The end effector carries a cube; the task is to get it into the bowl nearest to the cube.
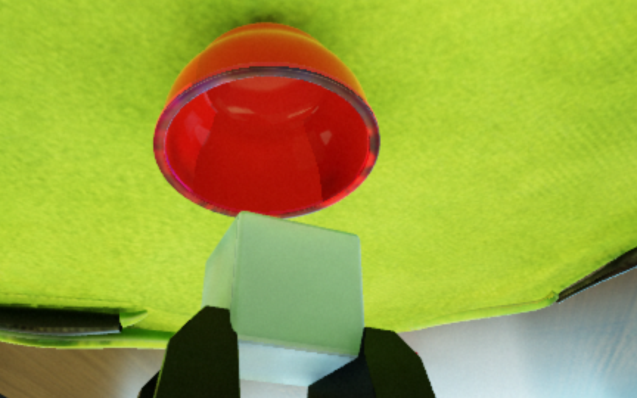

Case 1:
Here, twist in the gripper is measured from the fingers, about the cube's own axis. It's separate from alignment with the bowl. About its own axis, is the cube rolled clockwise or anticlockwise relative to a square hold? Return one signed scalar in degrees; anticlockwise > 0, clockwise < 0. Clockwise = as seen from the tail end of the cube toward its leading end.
1
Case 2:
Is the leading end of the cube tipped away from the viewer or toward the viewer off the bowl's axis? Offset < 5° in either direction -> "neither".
Toward
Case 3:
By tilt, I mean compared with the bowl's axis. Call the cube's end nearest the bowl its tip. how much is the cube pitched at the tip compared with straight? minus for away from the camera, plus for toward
+7°
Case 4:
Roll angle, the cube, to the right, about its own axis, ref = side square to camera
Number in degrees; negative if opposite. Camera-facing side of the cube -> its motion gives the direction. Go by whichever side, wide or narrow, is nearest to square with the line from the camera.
20
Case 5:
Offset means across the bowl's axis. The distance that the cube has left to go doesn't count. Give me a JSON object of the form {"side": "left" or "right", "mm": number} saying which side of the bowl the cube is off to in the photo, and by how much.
{"side": "right", "mm": 1.8}
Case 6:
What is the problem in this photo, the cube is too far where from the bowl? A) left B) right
B
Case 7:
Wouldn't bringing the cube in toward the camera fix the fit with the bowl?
Yes
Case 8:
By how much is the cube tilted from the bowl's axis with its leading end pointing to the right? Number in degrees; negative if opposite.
4
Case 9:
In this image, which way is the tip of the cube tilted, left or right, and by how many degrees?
Right, 4 degrees
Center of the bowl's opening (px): (268, 155)
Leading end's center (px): (279, 246)
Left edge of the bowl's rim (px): (165, 158)
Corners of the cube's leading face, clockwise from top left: (239, 207), (361, 233), (312, 277), (205, 258)
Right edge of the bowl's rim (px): (369, 151)
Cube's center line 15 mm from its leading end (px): (277, 319)
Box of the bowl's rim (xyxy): [165, 76, 368, 215]
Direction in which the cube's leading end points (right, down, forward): [0.01, -0.83, 0.55]
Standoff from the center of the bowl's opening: 18.2 mm
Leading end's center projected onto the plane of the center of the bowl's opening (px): (277, 176)
